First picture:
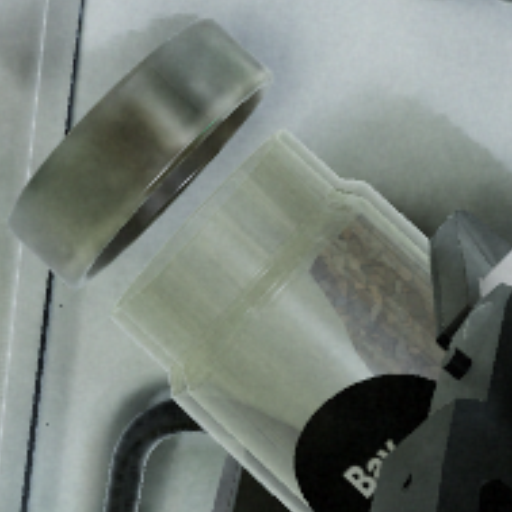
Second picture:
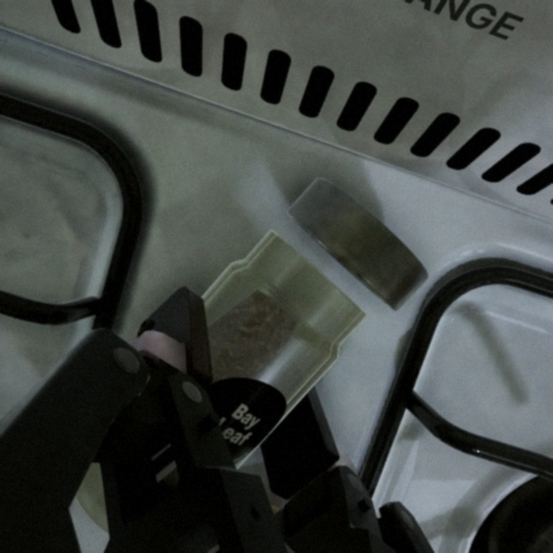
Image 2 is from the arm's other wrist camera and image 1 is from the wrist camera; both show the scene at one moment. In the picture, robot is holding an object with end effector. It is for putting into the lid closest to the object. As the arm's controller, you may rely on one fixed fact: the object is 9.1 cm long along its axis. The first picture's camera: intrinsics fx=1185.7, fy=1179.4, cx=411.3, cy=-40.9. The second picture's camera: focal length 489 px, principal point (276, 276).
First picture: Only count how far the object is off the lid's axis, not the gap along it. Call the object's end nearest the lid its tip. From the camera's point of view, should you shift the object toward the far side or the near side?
The near side

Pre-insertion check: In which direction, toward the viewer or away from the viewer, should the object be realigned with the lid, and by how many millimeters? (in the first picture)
Toward the viewer, 1.6 mm

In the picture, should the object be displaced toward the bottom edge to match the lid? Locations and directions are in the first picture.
No

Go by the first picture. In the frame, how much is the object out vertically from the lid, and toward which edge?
2.2 mm, toward the bottom edge

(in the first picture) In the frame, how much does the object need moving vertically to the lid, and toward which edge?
2.2 mm, toward the top edge
